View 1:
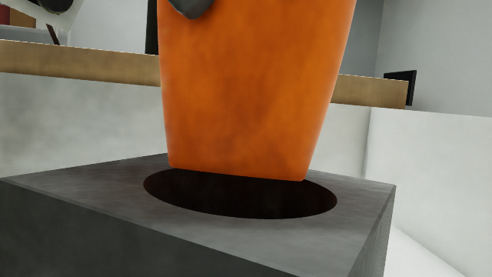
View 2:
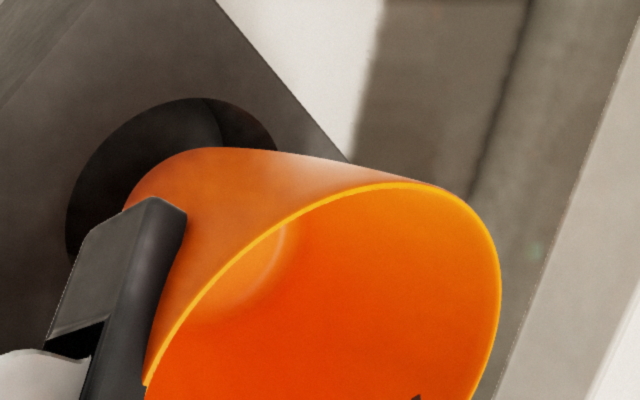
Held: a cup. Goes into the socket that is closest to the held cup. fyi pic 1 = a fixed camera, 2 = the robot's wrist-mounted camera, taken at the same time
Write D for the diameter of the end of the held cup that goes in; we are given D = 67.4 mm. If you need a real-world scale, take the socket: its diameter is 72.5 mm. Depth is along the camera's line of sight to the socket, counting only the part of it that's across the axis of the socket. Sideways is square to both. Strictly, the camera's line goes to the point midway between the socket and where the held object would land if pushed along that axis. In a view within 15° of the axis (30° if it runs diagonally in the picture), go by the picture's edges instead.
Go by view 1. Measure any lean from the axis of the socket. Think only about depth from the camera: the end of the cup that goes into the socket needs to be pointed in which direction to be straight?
Away from the camera
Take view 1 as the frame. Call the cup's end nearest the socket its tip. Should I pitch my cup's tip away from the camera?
Yes.
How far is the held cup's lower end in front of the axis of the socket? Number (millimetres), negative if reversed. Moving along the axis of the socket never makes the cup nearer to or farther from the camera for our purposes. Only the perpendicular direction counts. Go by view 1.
+2.4
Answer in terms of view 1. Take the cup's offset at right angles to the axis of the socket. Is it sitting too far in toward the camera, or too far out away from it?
Too far in toward the camera
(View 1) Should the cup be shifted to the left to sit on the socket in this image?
No
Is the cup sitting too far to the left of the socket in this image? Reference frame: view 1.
Yes
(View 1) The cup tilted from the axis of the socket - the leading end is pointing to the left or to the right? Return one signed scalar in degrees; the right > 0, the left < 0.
-0.8
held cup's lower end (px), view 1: [236, 173]
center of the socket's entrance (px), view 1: [240, 186]
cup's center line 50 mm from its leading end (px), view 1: [250, 45]
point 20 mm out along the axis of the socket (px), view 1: [245, 134]
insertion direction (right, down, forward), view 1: [-0.09, 0.99, 0.12]
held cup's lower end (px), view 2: [204, 226]
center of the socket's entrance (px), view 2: [191, 214]
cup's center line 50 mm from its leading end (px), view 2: [279, 308]
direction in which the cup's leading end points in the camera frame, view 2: [-0.52, -0.33, 0.79]
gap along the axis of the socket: 5.1 mm
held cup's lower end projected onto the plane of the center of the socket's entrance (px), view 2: [196, 220]
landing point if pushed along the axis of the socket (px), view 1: [235, 187]
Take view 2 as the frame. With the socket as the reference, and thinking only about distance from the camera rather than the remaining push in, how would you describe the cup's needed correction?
Closer to the camera
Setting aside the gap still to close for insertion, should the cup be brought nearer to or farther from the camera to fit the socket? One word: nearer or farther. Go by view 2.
nearer
